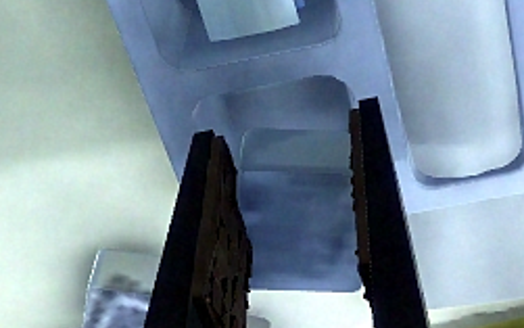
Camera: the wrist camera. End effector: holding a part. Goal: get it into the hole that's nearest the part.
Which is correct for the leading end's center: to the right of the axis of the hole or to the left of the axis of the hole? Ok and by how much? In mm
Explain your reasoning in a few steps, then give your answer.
Leading end at (305, 186), hole at (283, 150)
Gap along the axis ≈ 13.7 mm
Pushed straight in, it lands at (305, 150)
Its miss has a component of 22.0 px to the right
Scale that way ≈ 4.27 px/mm
Offset = 22.0 / 4.27 = 5.2 mm
=> 5.2 mm right
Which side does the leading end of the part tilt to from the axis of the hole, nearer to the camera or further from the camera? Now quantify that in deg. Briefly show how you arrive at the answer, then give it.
If it were straight, the part would be seen about 38° from end-on
It's seen about 36° from end-on
Its back end leans 38 - 36 = 2° nearer to the camera, so its leading end points further from the camera
=> 2° further
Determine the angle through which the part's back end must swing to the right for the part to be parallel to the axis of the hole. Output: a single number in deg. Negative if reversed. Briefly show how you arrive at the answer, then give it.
Leading end at (305, 186)
10 mm back along its center line: (303, 214)
If it were straight, that would be at (304, 215)
The difference has a component of 0.8 px to the left
At about 4.69 px/mm, that's 0.8 / 4.69 = 0.2 mm
Its back end leans asin(0.2 / 10) = 1° that way, so its leading end points to the right
=> +1
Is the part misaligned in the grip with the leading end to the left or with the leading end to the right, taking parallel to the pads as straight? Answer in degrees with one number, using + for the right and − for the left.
0
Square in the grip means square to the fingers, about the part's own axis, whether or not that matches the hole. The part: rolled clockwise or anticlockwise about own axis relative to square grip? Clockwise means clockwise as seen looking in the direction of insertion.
clockwise
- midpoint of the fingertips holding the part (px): (299, 166)
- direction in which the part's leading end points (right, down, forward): [-0.03, -0.49, 0.87]
